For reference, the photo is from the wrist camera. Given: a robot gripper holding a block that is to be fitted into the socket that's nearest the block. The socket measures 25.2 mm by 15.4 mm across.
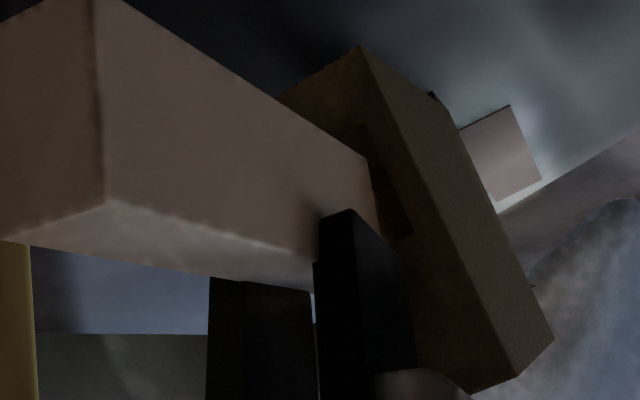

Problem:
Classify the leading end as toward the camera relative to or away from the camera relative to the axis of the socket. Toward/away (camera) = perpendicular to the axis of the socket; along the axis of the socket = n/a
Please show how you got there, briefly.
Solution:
Leading end at (343, 226), socket at (356, 193)
Gap along the axis ≈ 6.5 mm
Pushed straight in, it lands at (356, 227)
Its miss has a component of 4.6 px toward the camera
Scale that way ≈ 4.54 px/mm
Offset = 4.6 / 4.54 = 1.0 mm
Answer: Toward

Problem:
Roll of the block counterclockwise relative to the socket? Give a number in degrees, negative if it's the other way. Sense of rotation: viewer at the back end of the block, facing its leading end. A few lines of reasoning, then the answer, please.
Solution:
Across its leading end, its midline runs from (333, 168) to (354, 288)
Matched to the socket, that would run from (323, 172) to (365, 284)
So it's rolled about 12° clockwise
Answer: -12

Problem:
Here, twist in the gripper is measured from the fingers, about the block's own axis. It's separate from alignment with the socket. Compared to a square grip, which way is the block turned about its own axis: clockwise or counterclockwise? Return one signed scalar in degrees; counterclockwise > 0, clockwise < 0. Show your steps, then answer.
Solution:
Across its leading end, its midline runs from (333, 168) to (354, 288)
Square in the fingers, that would run from (331, 169) to (357, 287)
So it's rolled about 3° clockwise
Answer: -3

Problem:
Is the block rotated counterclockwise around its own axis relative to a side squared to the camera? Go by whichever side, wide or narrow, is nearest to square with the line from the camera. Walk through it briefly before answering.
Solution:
Across its leading end, its midline runs from (333, 168) to (354, 288)
Square to the camera, that would run from (366, 168) to (320, 285)
So it's rolled about 34° counterclockwise
Answer: Yes

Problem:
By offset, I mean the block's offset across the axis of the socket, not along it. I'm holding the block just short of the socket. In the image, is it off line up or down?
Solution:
down

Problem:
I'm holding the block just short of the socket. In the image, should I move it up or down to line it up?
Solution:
up

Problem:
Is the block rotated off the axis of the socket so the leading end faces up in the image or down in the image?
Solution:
Down

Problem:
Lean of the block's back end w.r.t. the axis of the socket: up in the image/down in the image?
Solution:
Up

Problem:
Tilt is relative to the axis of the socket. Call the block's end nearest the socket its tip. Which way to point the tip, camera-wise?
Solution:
Away from the camera.
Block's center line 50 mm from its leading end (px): (188, 165)
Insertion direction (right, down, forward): [0.42, 0.07, 0.91]
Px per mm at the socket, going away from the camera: 4.5
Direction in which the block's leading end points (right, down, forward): [0.44, 0.20, 0.88]
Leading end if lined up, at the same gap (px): (344, 190)
